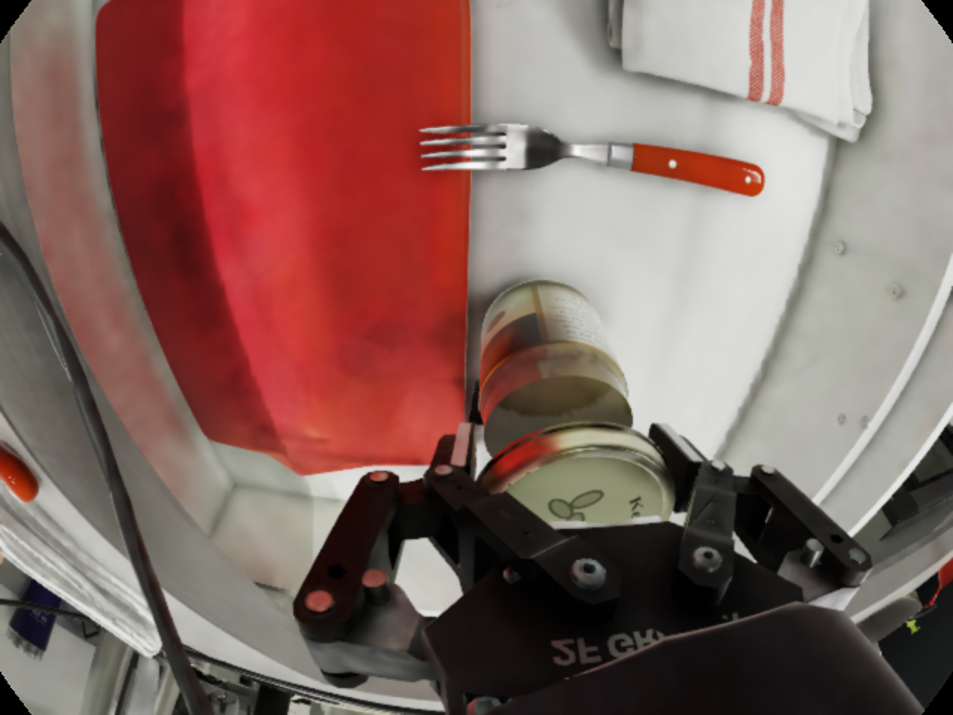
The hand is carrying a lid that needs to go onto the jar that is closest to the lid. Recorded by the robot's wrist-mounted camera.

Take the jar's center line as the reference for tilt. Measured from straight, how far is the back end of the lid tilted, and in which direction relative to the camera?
10°, toward the camera

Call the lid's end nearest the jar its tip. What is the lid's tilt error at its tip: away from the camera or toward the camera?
The tip is off by 10° away from the camera.

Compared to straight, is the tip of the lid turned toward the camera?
No

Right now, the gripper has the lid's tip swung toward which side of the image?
Left

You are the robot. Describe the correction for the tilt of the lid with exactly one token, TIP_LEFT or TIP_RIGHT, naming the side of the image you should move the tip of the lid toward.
TIP_RIGHT

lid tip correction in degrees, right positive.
2

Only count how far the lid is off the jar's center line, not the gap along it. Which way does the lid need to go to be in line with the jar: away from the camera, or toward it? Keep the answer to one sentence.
It needs to go away from the camera.

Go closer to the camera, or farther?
Farther.
